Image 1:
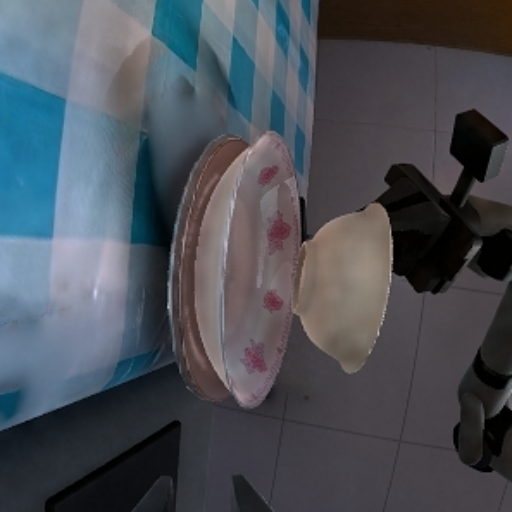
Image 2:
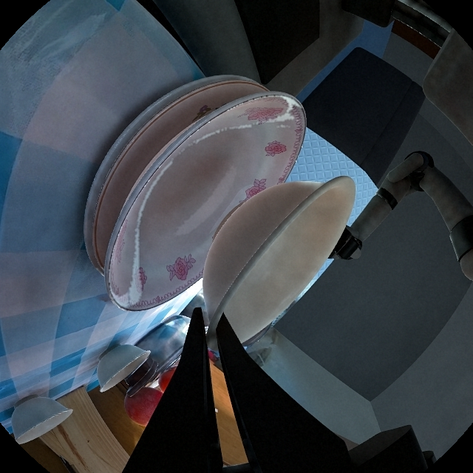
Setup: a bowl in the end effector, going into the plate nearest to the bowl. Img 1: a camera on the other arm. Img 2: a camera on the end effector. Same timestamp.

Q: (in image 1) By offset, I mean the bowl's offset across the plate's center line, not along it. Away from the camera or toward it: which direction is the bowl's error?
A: Away from the camera.

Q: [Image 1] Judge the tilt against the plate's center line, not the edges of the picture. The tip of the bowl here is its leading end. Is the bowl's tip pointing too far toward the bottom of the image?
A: No

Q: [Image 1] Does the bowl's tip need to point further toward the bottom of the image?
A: Yes

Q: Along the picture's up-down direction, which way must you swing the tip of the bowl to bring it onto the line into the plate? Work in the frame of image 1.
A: Downward

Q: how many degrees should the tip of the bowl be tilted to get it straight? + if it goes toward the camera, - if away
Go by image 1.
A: -18.9°

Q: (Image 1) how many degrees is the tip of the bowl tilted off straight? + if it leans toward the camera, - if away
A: +18.9°

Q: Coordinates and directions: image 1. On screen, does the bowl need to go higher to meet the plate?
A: Yes
